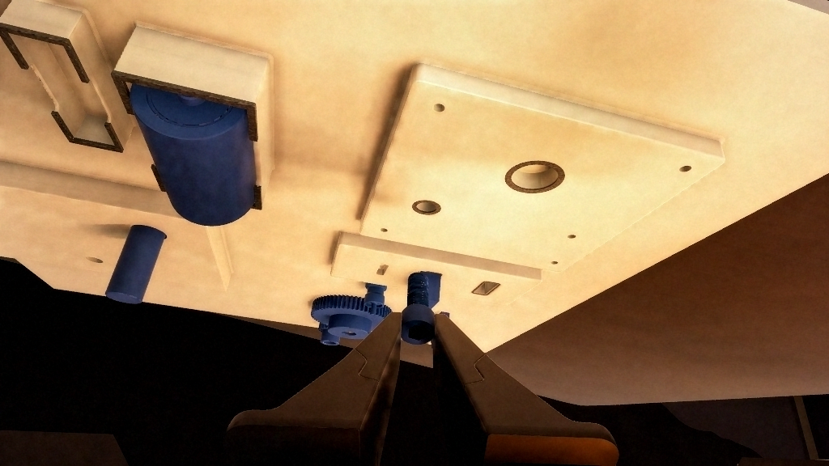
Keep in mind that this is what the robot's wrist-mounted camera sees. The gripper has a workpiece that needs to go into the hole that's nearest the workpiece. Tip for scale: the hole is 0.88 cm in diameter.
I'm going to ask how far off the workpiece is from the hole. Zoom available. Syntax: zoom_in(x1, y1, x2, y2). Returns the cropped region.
zoom_in(280, 160, 500, 380)
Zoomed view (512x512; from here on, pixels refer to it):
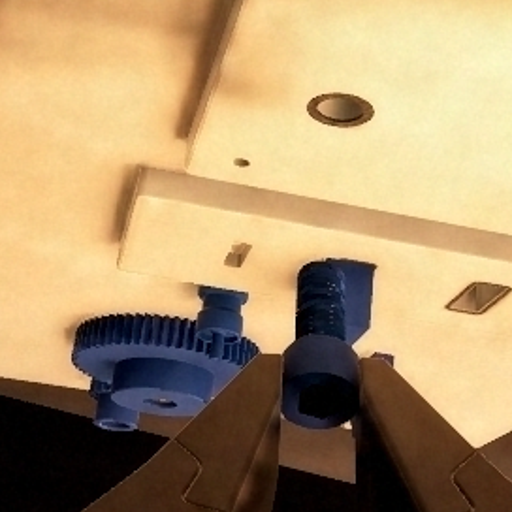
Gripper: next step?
Swing the workpiece's back end 2° left and 27° away from the camera, pivoting on its leading end. Move the workpiece 1.0 mm right and 2.7 mm away from the camera. Then slide it straight in.
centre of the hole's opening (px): (340, 110)
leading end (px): (320, 277)
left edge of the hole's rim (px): (316, 108)
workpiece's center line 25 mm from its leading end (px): (318, 387)
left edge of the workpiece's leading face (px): (296, 275)
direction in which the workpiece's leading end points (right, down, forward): [0.02, -0.59, 0.81]
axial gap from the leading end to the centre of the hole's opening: 34.4 mm
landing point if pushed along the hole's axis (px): (335, 102)
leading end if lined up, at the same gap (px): (326, 283)
